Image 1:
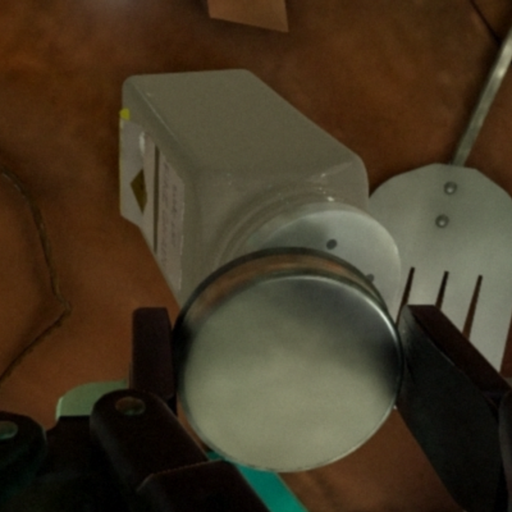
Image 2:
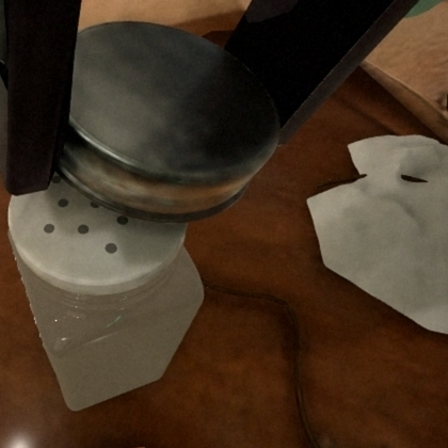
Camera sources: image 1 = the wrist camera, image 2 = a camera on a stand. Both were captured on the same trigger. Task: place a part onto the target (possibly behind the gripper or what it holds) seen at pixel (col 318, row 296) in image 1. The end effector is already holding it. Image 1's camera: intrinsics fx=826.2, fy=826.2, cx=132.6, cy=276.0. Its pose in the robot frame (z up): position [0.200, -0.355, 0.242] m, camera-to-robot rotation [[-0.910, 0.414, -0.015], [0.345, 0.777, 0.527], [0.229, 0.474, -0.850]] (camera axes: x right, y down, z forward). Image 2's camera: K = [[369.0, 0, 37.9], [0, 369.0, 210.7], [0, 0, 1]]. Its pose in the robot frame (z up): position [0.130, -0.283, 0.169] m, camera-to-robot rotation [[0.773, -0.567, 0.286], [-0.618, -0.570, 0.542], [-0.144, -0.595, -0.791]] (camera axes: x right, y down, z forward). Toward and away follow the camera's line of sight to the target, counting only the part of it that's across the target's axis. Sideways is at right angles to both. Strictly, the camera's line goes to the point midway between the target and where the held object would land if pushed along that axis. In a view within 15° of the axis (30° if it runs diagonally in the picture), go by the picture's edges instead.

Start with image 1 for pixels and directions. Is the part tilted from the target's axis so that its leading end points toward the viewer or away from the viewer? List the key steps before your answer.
Leading end at (280, 351)
10 mm back along its center line: (289, 374)
If it were straight, that would be at (300, 380)
The difference has a component of 9.4 px toward the viewer
At about 3.95 px/mm, that's 9.4 / 3.95 = 2.4 mm
Its rear end leans asin(2.4 / 10) = 14° that way, so its leading end points away from the viewer
So: away
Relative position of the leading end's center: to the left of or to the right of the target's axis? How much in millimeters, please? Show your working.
Leading end at (280, 351), target at (318, 296)
Gap along the axis ≈ 11.3 mm
Pushed straight on, it lands at (260, 321)
Its miss has a component of 61.6 px to the left
Scale that way ≈ 4.77 px/mm
Offset = 61.6 / 4.77 = 12.9 mm
So: 12.9 mm left
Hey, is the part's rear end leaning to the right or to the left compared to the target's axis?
left
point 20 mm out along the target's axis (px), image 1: (362, 347)
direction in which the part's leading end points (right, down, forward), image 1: [-0.01, -0.36, 0.93]
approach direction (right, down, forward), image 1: [-0.23, -0.47, 0.85]
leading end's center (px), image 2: (142, 131)
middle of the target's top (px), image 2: (94, 201)
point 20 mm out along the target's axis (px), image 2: (91, 131)
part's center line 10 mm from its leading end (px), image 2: (161, 91)
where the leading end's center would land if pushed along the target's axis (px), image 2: (138, 169)
